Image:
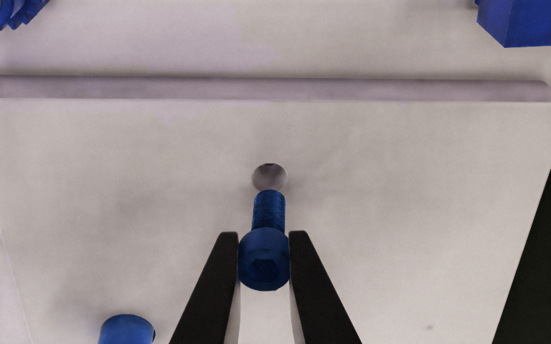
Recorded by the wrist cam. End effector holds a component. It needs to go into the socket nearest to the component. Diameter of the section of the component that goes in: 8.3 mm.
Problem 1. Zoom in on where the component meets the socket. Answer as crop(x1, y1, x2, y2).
crop(190, 140, 350, 300)
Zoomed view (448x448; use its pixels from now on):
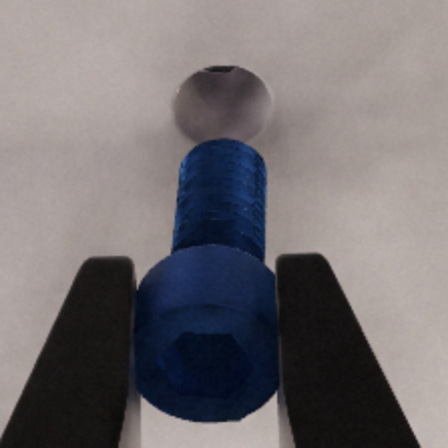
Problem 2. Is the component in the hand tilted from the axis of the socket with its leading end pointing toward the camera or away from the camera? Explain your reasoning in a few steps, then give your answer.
Leading end at (223, 171)
20 mm back along its center line: (212, 304)
If it were straight, that would be at (232, 309)
The difference has a component of 5.5 px toward the camera
At about 9.16 px/mm, that's 5.5 / 9.16 = 0.6 mm
Its tail end leans asin(0.6 / 20) = 2° that way, so its leading end points away from the camera
Answer: Away
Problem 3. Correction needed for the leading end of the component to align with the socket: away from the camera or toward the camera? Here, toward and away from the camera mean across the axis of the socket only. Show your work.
Leading end at (223, 171), socket at (222, 107)
Gap along the axis ≈ 4.4 mm
Pushed straight in, it lands at (221, 145)
Its miss has a component of 37.5 px away from the camera
Scale that way ≈ 8.63 px/mm
Offset = 37.5 / 8.63 = 4.3 mm
Answer: Toward
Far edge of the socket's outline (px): (225, 147)
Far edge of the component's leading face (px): (225, 208)
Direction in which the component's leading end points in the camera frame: [0.04, -0.51, 0.86]
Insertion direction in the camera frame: [-0.05, -0.54, 0.84]
